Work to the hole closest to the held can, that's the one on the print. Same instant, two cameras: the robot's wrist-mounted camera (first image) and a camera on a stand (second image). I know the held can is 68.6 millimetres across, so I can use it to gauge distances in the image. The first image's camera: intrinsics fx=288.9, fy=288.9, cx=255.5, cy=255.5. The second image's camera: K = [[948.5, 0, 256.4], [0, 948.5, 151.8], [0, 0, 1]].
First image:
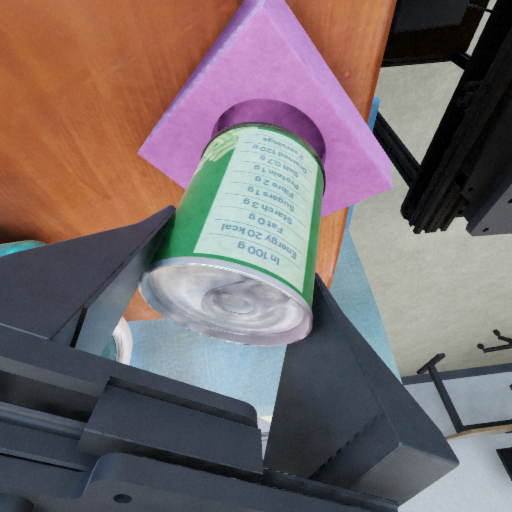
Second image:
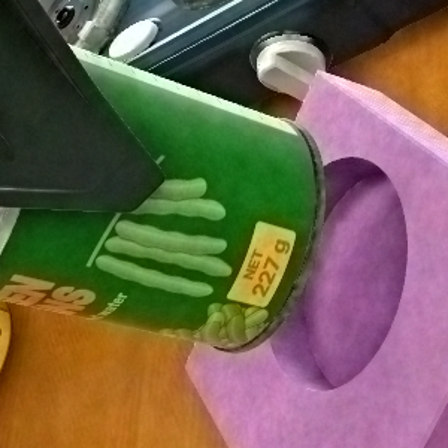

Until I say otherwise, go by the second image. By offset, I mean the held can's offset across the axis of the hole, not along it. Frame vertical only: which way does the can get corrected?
Toward the bottom
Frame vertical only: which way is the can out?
Toward the top
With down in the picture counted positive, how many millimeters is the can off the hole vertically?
-5.6 mm
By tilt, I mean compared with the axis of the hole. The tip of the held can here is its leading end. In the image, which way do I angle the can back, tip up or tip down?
Tip up
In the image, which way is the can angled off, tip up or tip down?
Tip down
